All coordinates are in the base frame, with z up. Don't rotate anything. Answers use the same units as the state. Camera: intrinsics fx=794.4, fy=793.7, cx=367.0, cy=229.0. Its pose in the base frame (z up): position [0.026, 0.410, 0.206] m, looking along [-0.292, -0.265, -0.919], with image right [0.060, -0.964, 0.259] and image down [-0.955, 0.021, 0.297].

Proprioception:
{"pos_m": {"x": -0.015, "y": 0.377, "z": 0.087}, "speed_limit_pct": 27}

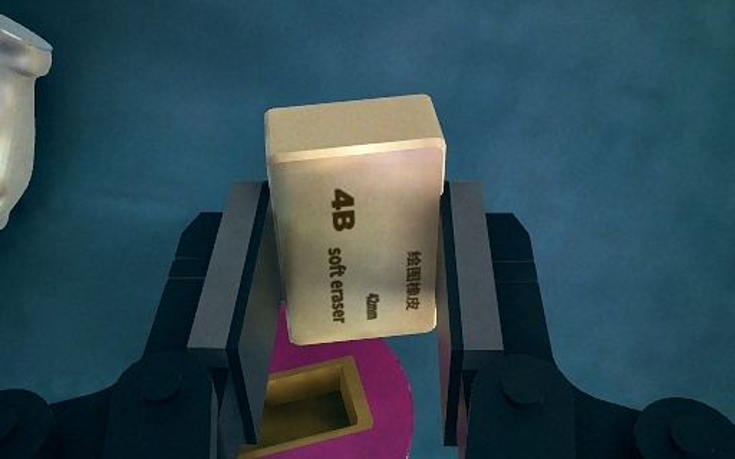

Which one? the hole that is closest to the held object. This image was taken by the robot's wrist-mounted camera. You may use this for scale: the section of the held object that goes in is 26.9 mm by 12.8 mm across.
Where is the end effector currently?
{"x": -0.015, "y": 0.377, "z": 0.087}
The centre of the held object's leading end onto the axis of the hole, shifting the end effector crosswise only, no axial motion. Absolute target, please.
{"x": -0.018, "y": 0.392, "z": 0.087}
